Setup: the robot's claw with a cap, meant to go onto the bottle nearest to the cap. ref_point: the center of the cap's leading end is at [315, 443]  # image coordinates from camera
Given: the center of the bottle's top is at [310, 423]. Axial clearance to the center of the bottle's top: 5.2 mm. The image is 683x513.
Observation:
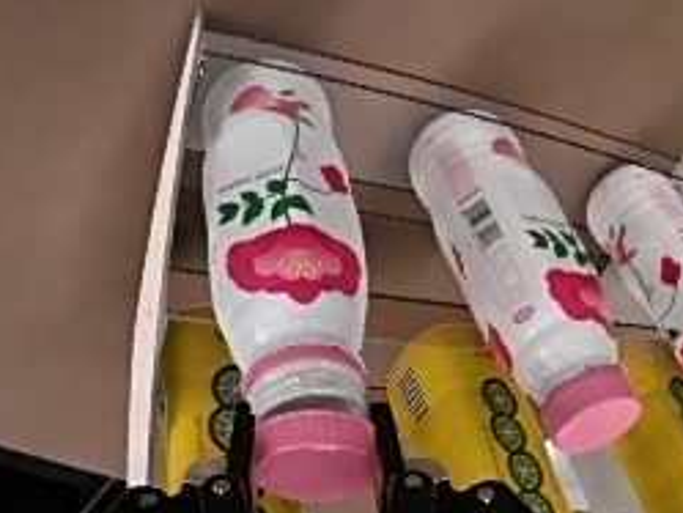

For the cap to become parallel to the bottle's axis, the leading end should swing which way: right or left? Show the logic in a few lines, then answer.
Leading end at [315, 443]
10 mm back along its center line: [315, 471]
If it were straight, that would be at [319, 470]
The difference has a component of 3.9 px left
At about 3.27 px/mm, that's 3.9 / 3.27 = 1.2 mm
Its rear end leans asin(1.2 / 10) = 7° that way, so its leading end points right
Final answer: Left

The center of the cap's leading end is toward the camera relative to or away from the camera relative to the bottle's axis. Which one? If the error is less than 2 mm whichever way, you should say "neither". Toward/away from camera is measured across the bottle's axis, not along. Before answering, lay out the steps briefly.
Leading end at [315, 443], bottle at [310, 423]
Gap along the axis ≈ 5.2 mm
Pushed straight on, it lands at [312, 429]
Its miss has a component of 6.6 px away from the camera
Scale that way ≈ 1.67 px/mm
Offset = 6.6 / 1.67 = 4.0 mm
Final answer: Away

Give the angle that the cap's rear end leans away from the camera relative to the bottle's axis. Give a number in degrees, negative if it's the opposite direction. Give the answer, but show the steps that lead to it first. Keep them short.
If it were straight, the cap would be seen about 59° from end-on
It's seen about 61° from end-on
Its rear end leans 61 - 59 = 2° away from the camera, so its leading end points toward the camera
Final answer: 2

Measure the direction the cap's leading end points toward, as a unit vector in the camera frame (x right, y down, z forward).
[-0.07, -0.70, 0.71]

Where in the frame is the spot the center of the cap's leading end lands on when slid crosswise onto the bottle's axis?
[312, 437]
